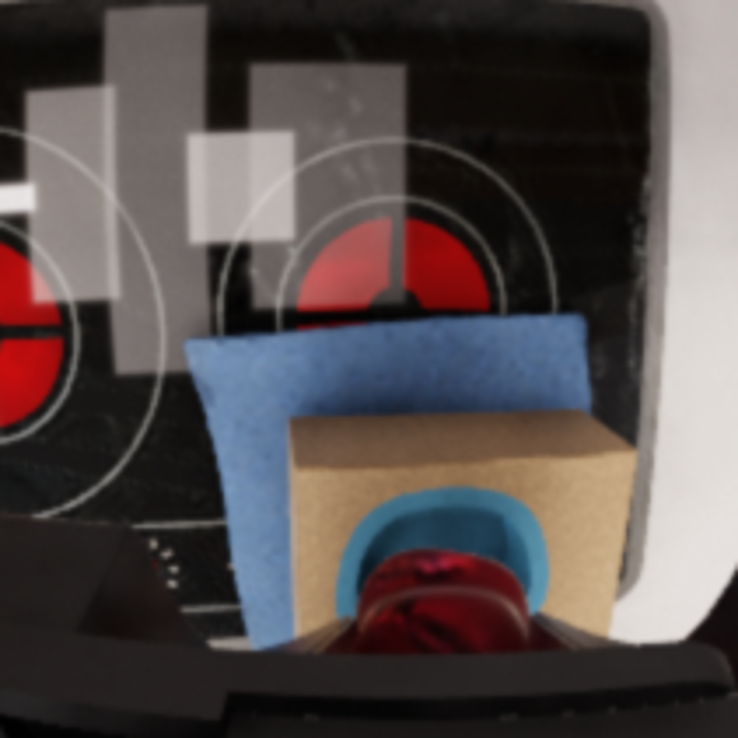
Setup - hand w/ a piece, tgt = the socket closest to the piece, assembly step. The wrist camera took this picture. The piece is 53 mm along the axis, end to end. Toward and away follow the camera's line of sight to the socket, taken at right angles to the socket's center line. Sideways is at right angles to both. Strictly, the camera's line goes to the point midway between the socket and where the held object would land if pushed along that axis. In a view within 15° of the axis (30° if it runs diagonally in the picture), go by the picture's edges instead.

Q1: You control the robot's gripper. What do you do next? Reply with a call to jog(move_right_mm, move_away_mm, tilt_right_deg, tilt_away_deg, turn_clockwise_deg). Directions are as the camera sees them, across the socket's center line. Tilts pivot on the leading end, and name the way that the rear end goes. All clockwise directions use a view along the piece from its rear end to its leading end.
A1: jog(3.3, -2.1, 15, -1, 0)
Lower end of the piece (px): (440, 609)
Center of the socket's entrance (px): (444, 585)
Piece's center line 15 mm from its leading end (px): (440, 651)
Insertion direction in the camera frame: [-0.24, -0.19, 0.95]
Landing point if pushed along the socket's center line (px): (434, 597)
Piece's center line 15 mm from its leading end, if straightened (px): (456, 645)
